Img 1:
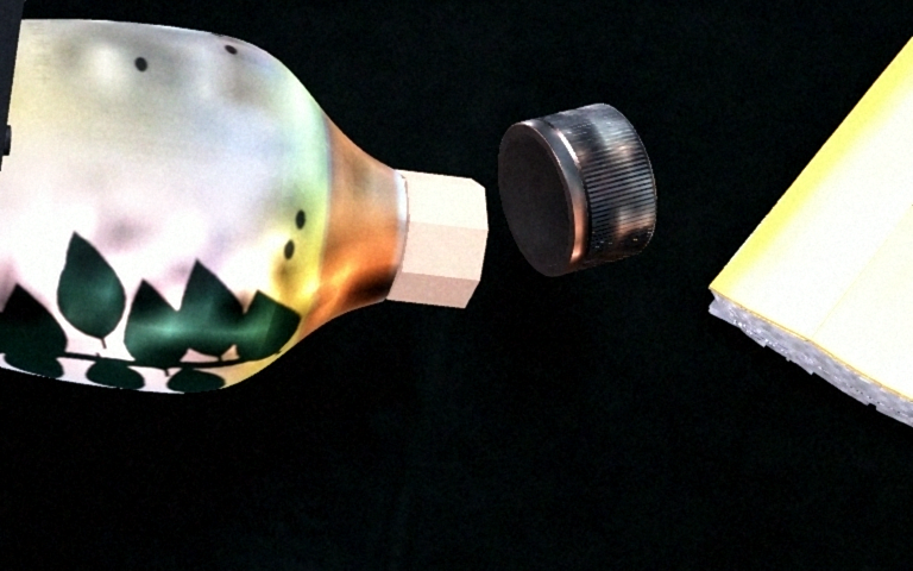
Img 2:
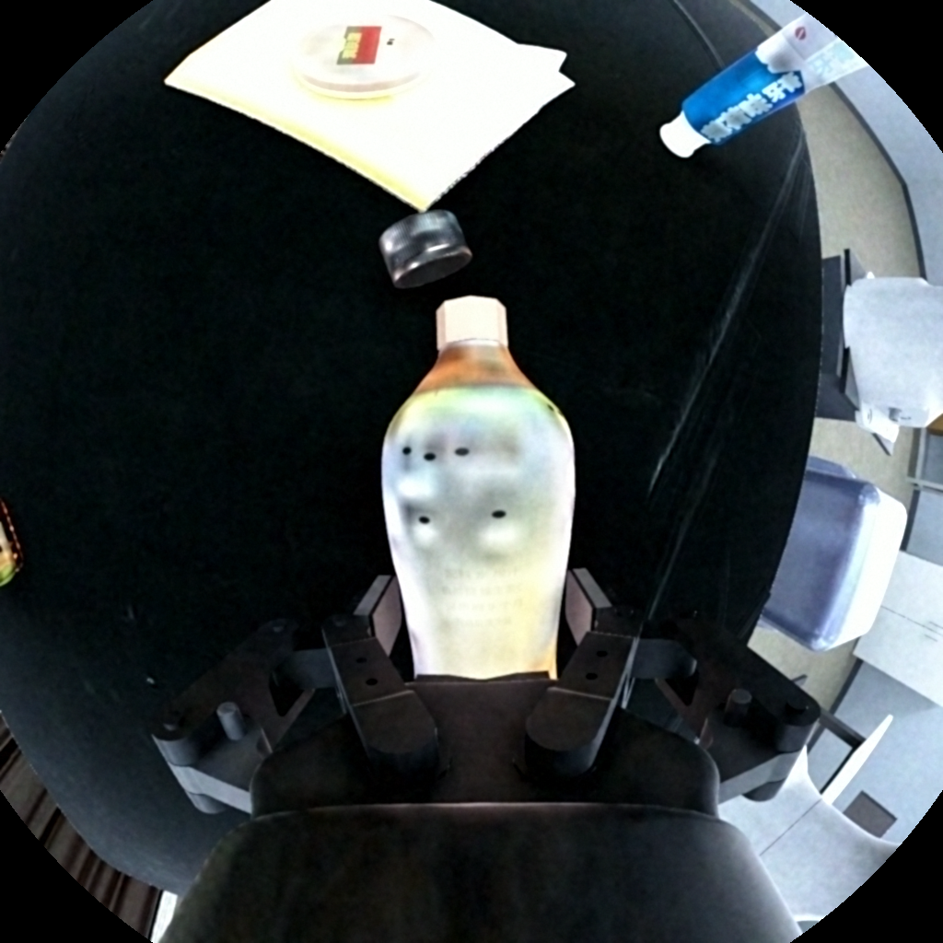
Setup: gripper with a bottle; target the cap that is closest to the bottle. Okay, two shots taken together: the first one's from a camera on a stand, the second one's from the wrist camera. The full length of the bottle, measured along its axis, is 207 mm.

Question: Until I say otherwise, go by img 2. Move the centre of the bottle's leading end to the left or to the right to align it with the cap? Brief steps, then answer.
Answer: Leading end at (470, 308), cap at (433, 270)
Gap along the axis ≈ 19.1 mm
Pushed straight in, it lands at (452, 263)
Its miss has a component of 21.0 px to the right
Scale that way ≈ 2.68 px/mm
Offset = 21.0 / 2.68 = 7.8 mm
Final answer: Left
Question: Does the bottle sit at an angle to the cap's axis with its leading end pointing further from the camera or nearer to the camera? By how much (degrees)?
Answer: Further, 13 deg
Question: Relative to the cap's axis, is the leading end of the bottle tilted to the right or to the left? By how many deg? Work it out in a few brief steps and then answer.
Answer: Leading end at (470, 308)
50 mm back along its center line: (476, 442)
If it were straight, that would be at (516, 432)
The difference has a component of 40.3 px to the left
At about 2.7 px/mm, that's 40.3 / 2.7 = 14.9 mm
Its back end leans asin(14.9 / 50) = 17° that way, so its leading end points to the right
Final answer: Right, 17 deg
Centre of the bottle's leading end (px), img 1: (468, 243)
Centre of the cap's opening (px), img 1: (536, 200)
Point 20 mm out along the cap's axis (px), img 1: (445, 224)
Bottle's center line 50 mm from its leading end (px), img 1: (212, 215)
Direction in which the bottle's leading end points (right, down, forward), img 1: [0.96, 0.10, 0.27]
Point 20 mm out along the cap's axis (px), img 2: (451, 318)
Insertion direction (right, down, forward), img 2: [-0.35, -0.90, -0.25]
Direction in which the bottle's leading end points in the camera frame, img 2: [-0.04, -1.00, -0.06]
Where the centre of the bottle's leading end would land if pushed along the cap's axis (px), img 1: (555, 219)
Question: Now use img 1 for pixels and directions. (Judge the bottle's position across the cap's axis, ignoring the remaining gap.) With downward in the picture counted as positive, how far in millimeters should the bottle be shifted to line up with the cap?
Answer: -4.6 mm
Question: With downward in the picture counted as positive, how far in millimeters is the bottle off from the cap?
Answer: +4.6 mm
